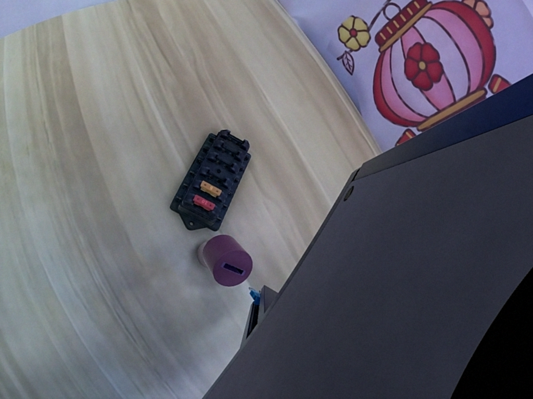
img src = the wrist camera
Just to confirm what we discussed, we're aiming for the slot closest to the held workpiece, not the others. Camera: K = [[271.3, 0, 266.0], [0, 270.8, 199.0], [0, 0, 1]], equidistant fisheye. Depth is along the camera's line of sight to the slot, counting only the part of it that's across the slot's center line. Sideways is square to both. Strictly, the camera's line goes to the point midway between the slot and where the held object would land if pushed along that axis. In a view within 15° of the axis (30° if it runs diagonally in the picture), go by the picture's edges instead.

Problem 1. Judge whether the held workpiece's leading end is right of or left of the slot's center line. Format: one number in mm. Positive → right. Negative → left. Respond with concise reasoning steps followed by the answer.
Leading end at (255, 289), slot at (233, 269)
Gap along the axis ≈ 30.0 mm
Pushed straight in, it lands at (239, 269)
Its miss has a component of 4.6 px right
Scale that way ≈ 1.26 px/mm
Offset = 4.6 / 1.26 = 3.7 mm
Answer: 3.7

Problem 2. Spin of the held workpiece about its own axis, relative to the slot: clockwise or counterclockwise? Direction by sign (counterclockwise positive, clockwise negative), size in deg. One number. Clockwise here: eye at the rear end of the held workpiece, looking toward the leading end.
3

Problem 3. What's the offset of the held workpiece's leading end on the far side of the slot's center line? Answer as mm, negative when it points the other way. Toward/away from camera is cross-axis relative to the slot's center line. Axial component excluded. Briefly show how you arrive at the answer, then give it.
Leading end at (255, 289), slot at (233, 269)
Gap along the axis ≈ 30.0 mm
Pushed straight in, it lands at (239, 269)
Its miss has a component of 3.7 px farther from the camera
Scale that way ≈ 1.0 px/mm
Offset = 3.7 / 1.0 = 3.7 mm
Answer: 3.7

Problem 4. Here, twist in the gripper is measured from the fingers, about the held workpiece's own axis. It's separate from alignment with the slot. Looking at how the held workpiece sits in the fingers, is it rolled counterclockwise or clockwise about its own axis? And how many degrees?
counterclockwise, 2 degrees

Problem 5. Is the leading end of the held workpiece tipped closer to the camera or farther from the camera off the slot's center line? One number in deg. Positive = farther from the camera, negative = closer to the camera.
3

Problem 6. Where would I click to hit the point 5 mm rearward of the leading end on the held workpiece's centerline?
(258, 293)

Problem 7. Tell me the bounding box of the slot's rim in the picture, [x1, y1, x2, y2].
[222, 263, 243, 274]

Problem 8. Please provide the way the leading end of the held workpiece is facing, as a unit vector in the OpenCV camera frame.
[-0.43, -0.24, 0.87]

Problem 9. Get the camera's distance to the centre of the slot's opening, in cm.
21.4 cm

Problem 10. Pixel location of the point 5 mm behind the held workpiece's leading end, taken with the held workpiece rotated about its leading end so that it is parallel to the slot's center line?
(259, 293)
